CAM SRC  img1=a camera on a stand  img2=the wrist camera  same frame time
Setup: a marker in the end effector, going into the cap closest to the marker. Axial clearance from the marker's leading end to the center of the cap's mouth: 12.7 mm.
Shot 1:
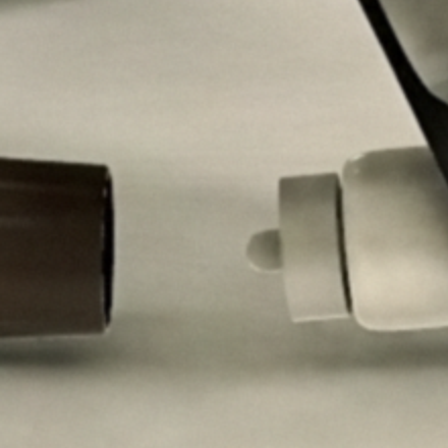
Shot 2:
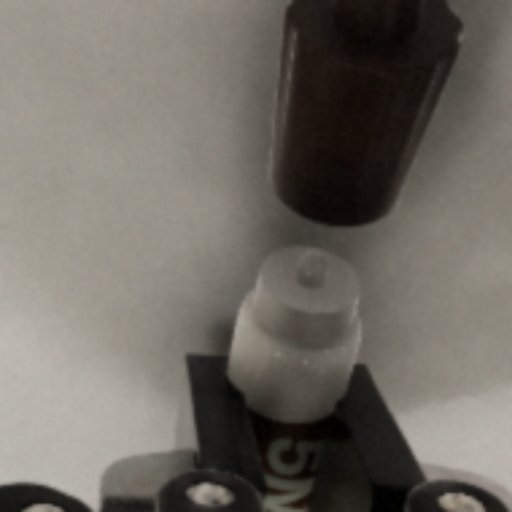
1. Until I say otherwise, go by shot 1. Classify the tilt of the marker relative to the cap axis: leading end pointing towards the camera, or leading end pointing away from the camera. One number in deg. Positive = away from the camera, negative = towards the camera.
3
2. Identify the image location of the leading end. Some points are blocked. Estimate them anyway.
[245, 252]
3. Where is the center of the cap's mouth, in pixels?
[108, 250]
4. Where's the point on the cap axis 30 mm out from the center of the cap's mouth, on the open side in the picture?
[431, 255]
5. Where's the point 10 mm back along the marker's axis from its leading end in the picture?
[352, 243]
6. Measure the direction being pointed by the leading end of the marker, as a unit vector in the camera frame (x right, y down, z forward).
[-1.00, 0.09, 0.04]
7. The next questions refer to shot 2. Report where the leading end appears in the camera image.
[316, 255]
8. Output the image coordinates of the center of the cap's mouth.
[333, 182]
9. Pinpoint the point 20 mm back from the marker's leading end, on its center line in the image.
[289, 366]
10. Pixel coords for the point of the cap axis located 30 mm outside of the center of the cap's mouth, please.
[294, 342]
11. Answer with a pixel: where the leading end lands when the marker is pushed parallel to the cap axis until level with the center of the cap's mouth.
[334, 182]
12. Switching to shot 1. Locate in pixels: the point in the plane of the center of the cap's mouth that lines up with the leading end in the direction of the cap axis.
[108, 250]
